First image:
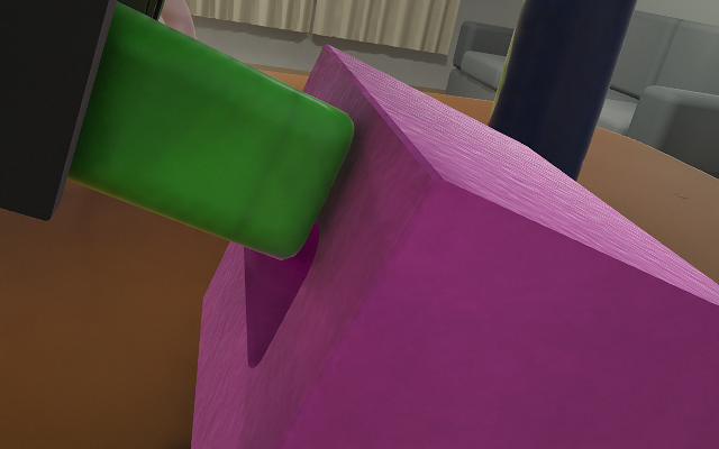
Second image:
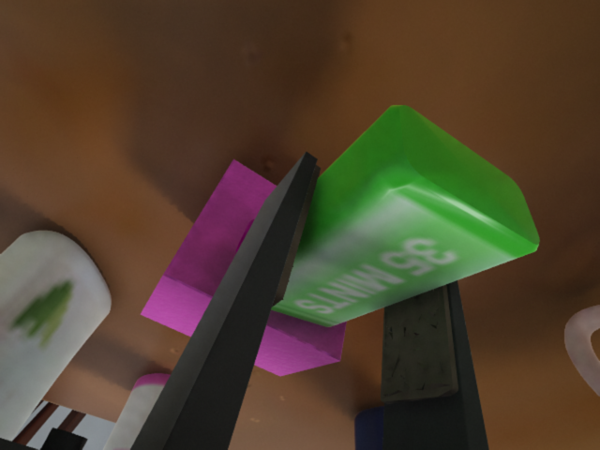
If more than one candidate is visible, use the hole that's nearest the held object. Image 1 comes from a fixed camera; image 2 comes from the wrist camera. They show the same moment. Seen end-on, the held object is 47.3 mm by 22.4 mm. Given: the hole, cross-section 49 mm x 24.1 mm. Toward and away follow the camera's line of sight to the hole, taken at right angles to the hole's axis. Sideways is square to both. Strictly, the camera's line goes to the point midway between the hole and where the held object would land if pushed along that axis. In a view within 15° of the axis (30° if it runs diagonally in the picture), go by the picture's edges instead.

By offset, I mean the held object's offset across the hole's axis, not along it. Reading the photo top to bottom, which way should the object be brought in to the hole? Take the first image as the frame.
Toward the bottom
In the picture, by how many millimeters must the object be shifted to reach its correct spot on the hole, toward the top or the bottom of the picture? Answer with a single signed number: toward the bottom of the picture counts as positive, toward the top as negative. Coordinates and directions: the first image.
+12.9 mm
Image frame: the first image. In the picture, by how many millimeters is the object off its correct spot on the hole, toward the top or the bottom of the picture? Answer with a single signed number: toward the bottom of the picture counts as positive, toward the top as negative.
-12.9 mm
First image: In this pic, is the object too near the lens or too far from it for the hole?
Too near
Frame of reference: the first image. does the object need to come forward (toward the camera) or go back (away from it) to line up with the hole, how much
back, 2.1 mm
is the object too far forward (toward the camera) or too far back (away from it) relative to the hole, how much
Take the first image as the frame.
too far forward, 2.1 mm
